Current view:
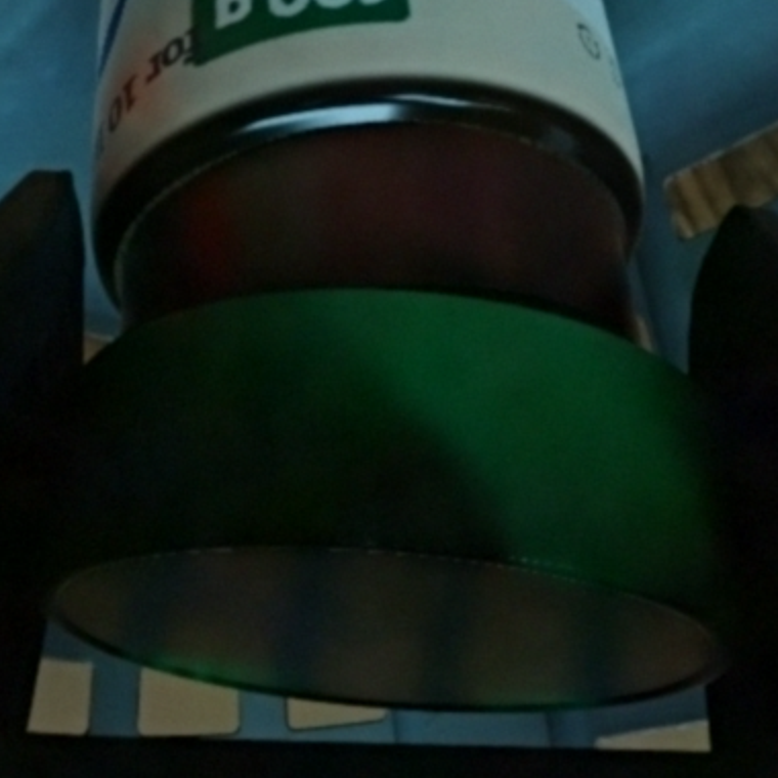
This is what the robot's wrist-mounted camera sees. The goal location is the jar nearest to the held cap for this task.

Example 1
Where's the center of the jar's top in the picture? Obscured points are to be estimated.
x=381, y=417
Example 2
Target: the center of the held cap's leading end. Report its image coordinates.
x=388, y=448
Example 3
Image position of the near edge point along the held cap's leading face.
x=375, y=285
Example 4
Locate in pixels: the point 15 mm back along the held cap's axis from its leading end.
x=380, y=591
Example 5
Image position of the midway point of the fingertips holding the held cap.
x=400, y=250
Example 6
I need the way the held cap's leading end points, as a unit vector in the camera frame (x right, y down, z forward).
[0.09, -0.88, 0.46]
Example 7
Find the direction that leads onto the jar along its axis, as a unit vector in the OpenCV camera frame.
[-0.05, -0.89, 0.46]
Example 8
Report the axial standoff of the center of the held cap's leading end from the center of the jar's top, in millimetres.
7.0 mm
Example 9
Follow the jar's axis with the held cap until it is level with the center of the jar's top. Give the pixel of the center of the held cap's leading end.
x=382, y=387
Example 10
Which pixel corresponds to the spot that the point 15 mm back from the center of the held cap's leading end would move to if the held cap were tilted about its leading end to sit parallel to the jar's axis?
x=401, y=591
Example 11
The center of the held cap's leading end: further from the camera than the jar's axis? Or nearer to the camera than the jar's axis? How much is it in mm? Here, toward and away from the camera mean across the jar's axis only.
nearer, 8.2 mm
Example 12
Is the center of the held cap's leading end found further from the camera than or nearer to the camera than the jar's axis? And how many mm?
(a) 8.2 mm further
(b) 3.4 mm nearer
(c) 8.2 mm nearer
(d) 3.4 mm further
c
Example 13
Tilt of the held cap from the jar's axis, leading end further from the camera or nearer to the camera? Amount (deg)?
further, 1°
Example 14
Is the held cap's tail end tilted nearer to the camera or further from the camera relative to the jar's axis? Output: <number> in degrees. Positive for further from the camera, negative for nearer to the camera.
-1
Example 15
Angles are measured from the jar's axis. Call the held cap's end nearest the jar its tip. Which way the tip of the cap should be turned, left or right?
It should be turned to the left.
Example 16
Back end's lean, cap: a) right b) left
b
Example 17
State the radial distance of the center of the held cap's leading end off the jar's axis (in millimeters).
8.2 mm
